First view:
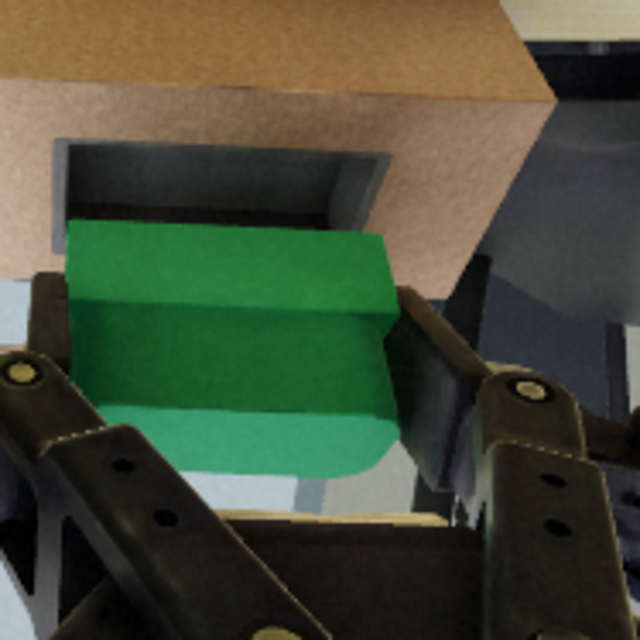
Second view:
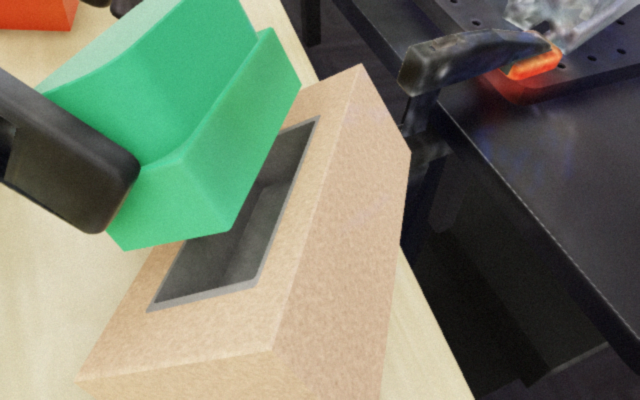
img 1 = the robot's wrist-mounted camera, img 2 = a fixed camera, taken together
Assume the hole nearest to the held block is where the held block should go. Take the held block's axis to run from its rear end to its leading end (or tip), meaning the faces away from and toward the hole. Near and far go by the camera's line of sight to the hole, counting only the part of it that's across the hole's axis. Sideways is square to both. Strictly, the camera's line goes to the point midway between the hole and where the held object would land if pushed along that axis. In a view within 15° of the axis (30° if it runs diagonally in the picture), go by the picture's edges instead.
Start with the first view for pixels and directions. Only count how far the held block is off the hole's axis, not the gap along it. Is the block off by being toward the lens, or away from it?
Away from the lens, 4.2 mm.
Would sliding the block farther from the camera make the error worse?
Yes
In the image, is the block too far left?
Yes
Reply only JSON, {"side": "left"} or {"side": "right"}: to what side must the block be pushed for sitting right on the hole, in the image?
{"side": "right"}
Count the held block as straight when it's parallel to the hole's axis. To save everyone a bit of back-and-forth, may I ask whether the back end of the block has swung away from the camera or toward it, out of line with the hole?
Away
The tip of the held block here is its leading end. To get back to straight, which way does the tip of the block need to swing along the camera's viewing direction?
Away from the camera
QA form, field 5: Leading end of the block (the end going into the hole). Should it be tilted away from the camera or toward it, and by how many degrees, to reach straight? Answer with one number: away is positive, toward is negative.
6°
